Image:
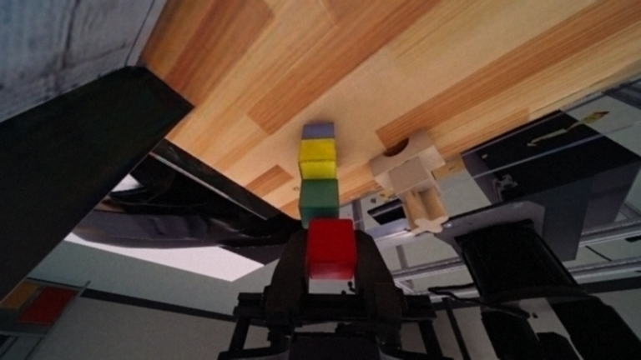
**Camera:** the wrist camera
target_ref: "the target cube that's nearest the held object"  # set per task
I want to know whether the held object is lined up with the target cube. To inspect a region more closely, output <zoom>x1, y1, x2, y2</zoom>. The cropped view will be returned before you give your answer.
<zoom>280, 180, 400, 300</zoom>
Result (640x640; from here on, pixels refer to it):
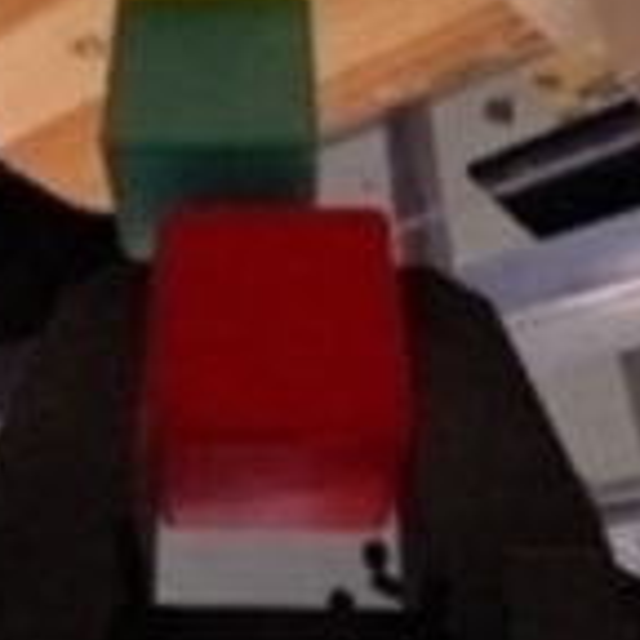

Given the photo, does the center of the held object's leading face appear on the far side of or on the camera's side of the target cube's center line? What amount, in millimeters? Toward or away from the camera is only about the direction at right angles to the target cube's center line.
0 mm

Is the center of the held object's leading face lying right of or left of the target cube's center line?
right

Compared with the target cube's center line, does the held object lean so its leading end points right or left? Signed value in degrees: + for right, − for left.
0

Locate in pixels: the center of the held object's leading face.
(272, 266)

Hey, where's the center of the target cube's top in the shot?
(214, 209)

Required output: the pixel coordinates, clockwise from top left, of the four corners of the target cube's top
(98, 149), (318, 145), (315, 261), (124, 263)

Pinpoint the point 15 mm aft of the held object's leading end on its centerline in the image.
(274, 372)

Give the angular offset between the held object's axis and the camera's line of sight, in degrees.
60

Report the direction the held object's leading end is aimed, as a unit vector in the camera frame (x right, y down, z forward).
[0.02, -0.71, 0.70]

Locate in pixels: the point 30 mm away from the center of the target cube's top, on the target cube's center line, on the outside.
(209, 421)

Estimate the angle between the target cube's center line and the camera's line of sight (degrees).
58

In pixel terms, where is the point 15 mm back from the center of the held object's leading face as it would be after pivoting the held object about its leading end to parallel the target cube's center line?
(274, 373)

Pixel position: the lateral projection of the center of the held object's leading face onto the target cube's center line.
(212, 265)

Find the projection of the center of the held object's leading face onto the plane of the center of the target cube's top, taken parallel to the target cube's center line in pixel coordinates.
(271, 210)

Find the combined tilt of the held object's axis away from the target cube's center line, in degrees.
1
